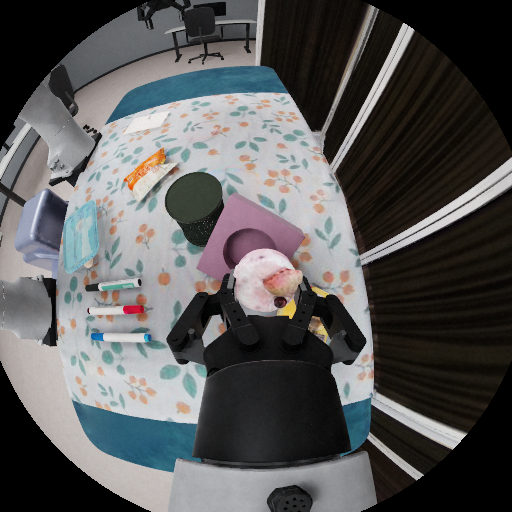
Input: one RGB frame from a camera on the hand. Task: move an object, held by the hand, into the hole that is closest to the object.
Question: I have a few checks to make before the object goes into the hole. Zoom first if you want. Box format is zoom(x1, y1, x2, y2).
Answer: zoom(180, 170, 330, 320)
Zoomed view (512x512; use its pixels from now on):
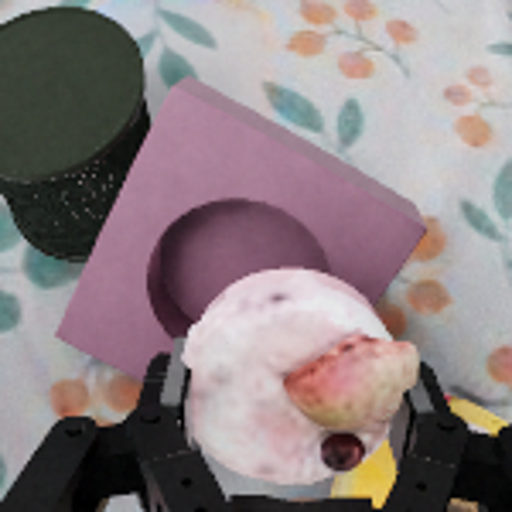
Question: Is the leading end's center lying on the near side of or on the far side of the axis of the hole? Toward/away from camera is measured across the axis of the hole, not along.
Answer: far side
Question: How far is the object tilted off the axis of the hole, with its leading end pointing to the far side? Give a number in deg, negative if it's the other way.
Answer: -2
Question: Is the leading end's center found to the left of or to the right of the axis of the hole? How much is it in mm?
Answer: right, 20.5 mm
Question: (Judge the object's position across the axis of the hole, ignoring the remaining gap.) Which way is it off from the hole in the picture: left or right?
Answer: Right
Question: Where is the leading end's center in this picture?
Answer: [290, 352]
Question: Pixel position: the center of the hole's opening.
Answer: [238, 288]
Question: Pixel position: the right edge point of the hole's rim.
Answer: [331, 300]
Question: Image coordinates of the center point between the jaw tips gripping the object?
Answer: [290, 370]
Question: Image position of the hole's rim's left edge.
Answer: [146, 277]
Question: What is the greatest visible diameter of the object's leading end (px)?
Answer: 190 px
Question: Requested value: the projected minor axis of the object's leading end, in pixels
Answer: 159 px
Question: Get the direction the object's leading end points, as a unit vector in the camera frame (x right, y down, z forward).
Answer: [0.05, -0.47, 0.88]
